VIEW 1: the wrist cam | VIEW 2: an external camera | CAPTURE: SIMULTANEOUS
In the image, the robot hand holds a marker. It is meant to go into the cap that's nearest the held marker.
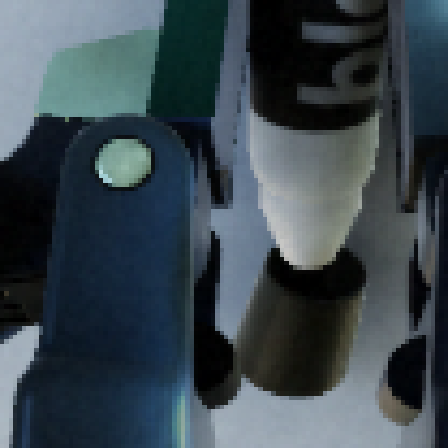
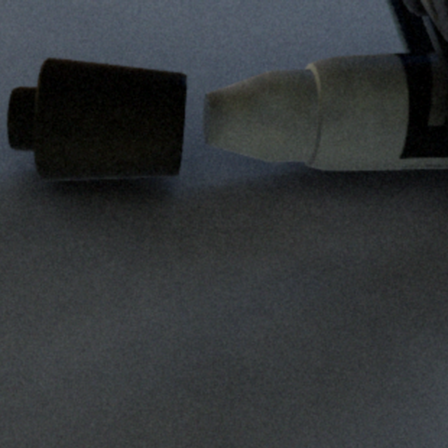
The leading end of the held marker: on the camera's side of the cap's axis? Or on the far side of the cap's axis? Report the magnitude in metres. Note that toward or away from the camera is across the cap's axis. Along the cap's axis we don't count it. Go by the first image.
camera's side, 0.0006 m

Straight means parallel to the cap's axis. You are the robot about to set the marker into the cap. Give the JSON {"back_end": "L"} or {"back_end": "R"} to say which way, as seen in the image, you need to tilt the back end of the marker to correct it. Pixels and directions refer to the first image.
{"back_end": "R"}

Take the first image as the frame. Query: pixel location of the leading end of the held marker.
(308, 252)

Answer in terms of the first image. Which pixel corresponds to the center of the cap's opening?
(316, 268)

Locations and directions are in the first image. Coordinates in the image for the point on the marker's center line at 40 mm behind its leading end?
(316, 24)

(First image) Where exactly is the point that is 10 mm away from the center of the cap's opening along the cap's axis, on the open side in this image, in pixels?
(329, 222)

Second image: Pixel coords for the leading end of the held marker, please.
(206, 119)

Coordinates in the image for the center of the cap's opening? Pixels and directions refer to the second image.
(183, 125)

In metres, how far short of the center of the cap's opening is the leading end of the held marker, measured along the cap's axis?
0.0036 m

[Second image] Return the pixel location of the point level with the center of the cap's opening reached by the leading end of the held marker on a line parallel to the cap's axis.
(183, 118)

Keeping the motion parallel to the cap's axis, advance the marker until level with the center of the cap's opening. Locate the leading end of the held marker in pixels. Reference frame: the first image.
(304, 268)
